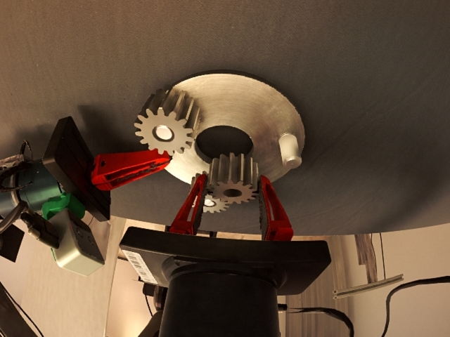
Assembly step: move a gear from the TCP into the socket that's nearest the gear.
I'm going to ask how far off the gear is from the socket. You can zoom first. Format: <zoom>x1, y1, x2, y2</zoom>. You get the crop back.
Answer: <zoom>190, 100, 340, 250</zoom>
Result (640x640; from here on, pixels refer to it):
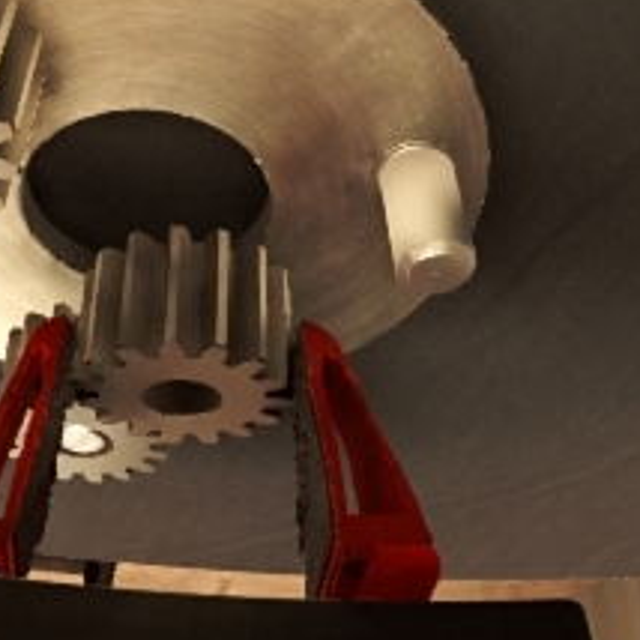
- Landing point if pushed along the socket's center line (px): [189, 257]
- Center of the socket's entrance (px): [145, 208]
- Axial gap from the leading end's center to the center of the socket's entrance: 8.6 mm
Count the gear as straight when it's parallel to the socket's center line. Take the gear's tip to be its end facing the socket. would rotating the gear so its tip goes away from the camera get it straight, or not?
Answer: yes
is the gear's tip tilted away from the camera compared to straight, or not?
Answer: no
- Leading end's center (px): [187, 288]
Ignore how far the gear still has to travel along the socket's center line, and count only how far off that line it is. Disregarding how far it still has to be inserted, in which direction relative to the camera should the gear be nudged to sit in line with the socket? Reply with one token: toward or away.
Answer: toward
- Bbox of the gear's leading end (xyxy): [87, 224, 290, 341]
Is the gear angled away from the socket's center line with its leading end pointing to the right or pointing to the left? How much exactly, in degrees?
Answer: 0 degrees
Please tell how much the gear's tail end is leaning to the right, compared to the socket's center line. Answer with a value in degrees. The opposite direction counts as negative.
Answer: 0
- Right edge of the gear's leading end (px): [289, 295]
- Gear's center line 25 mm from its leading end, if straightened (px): [183, 391]
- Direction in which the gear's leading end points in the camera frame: [0.07, -0.82, 0.56]
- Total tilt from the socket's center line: 4 degrees
